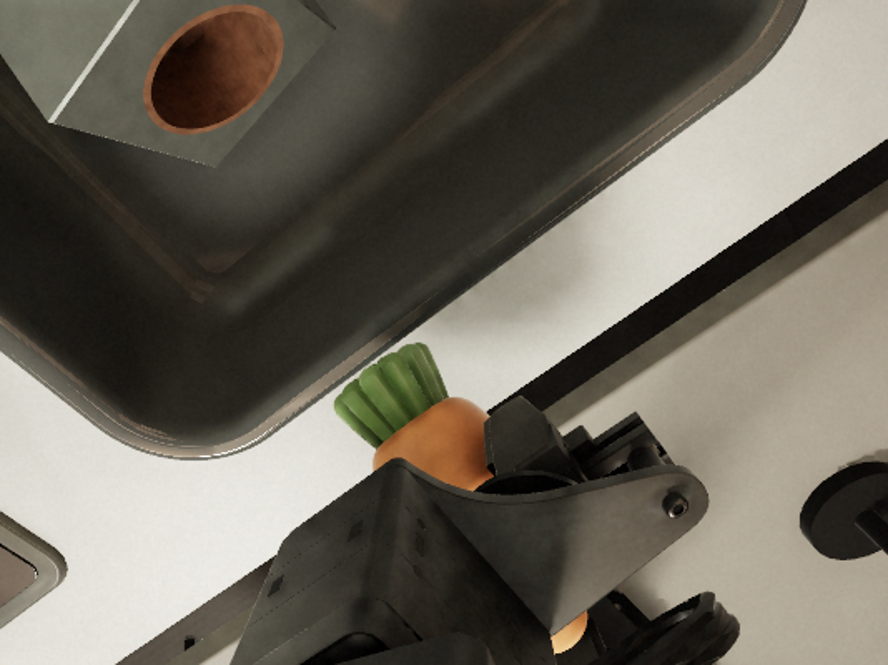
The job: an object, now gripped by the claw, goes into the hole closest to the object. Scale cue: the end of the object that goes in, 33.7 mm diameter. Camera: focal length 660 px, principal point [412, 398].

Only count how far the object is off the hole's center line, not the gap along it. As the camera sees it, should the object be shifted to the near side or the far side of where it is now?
the near side
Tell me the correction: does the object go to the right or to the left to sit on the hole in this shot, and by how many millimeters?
To the right, 12.5 millimeters
